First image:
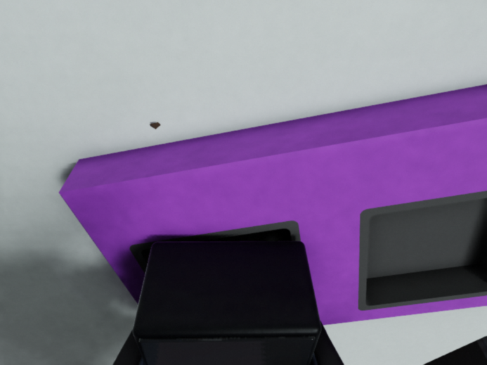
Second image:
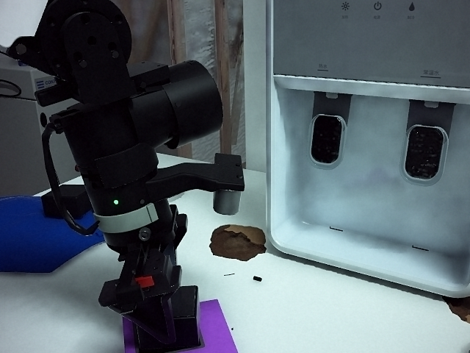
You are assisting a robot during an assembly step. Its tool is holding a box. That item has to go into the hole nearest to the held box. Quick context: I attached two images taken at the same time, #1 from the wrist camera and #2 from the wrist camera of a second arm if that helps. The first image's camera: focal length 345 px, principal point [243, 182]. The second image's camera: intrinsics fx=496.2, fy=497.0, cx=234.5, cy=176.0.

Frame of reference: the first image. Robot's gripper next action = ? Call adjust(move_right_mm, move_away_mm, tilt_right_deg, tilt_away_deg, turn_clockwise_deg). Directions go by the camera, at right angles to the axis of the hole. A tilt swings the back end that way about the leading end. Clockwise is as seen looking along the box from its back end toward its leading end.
adjust(0.4, 4.1, 0, -1, -12)
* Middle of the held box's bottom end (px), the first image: [229, 284]
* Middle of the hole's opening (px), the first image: [230, 285]
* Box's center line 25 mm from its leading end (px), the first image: [228, 355]
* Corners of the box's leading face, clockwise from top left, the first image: [151, 239], [304, 238], [288, 318], [170, 320]
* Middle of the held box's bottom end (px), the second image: [171, 330]
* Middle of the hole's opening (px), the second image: [167, 332]
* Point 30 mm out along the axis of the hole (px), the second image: [164, 304]
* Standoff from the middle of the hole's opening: 2.3 mm
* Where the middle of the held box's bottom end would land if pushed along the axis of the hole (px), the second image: [171, 332]
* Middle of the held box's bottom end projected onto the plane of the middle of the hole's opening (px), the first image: [229, 278]
